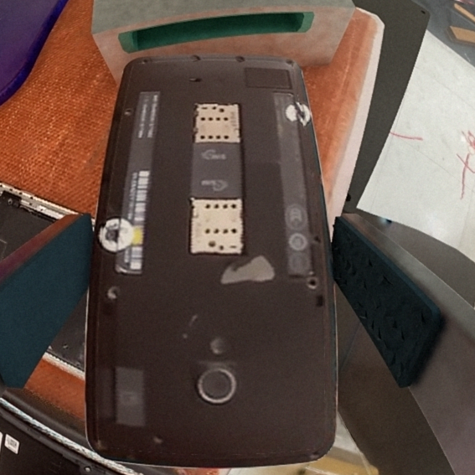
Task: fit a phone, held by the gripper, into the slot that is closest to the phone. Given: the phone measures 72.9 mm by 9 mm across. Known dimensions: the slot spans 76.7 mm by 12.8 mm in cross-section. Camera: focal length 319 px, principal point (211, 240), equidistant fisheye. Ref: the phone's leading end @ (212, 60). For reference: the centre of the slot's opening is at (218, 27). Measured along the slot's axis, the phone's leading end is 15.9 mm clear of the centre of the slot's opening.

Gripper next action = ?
Tilt the phone's rear end 7° right and 10° to the far side, pivoting on its leading end. Shift the phone 5.8 mm right and 3.2 mm to the near side. Then push it straight in.
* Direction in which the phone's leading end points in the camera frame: [0.00, -0.96, 0.29]
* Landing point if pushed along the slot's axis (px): (206, 34)
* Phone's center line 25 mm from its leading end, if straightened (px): (222, 108)
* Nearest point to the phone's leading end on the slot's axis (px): (224, 52)
